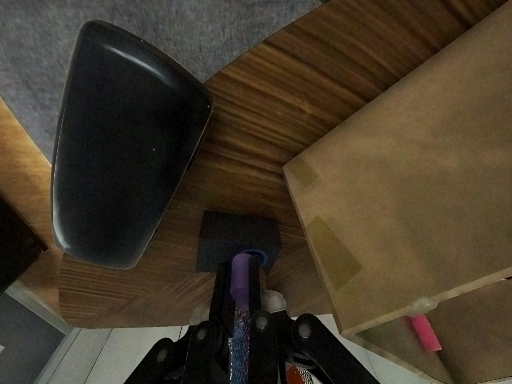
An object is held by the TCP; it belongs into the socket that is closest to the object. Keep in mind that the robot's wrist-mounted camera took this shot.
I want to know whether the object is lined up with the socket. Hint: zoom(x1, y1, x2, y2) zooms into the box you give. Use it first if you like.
zoom(190, 220, 300, 330)
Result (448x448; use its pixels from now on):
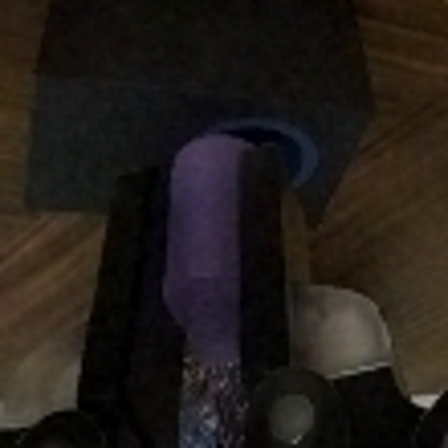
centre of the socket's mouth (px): x=248, y=162
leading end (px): x=219, y=164
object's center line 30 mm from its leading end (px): x=218, y=332
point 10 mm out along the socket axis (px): x=251, y=208
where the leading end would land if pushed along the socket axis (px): x=218, y=125
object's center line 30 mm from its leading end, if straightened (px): x=223, y=336

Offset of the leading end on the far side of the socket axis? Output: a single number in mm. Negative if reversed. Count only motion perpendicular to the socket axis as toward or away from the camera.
-12.4

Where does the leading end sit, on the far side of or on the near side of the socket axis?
near side

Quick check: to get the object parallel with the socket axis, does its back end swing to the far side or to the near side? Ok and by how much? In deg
far side, 3°
